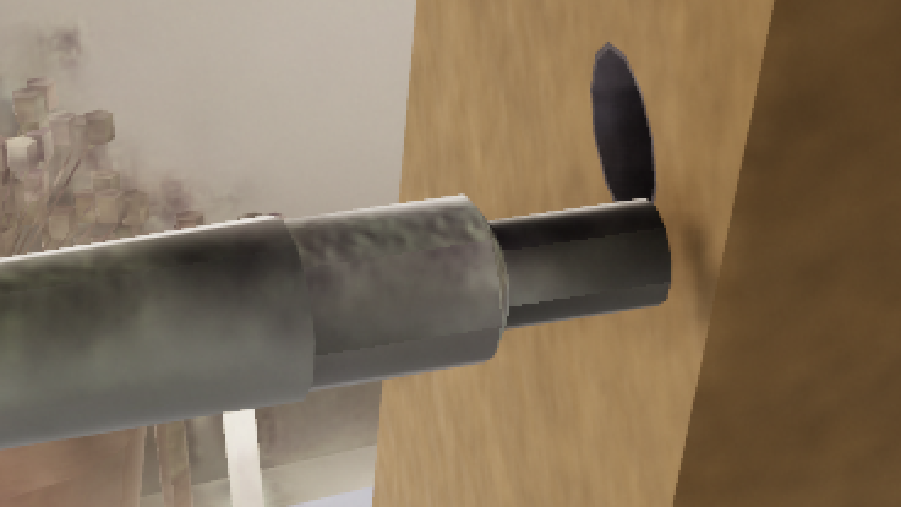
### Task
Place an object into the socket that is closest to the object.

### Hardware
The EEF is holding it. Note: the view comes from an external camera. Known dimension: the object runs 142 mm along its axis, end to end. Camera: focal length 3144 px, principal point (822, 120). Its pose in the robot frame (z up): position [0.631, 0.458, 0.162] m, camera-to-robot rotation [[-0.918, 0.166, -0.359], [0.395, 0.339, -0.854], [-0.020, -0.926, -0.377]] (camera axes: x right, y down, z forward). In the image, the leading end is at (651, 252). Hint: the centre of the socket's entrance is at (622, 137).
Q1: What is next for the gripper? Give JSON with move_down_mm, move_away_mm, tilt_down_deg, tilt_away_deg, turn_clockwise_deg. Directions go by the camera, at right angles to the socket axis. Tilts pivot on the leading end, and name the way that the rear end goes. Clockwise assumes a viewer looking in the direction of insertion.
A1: {"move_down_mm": -6.7, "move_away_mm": 7.4, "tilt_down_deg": 2, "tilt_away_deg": 3, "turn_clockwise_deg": 0}
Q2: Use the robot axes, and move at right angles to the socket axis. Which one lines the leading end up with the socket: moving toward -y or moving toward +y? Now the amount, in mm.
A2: -y, 9.5 mm
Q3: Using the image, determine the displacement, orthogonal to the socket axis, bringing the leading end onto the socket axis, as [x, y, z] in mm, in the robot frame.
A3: [0.0, -9.5, 3.0]
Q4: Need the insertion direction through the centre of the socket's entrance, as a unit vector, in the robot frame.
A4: [-1.00, 0.00, 0.00]
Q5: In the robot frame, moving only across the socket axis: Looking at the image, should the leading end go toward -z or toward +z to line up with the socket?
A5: +z
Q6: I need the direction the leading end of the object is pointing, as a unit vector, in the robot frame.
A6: [-1.00, -0.03, -0.06]
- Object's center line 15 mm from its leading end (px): (390, 291)
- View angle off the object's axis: 70 degrees
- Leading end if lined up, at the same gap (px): (591, 142)
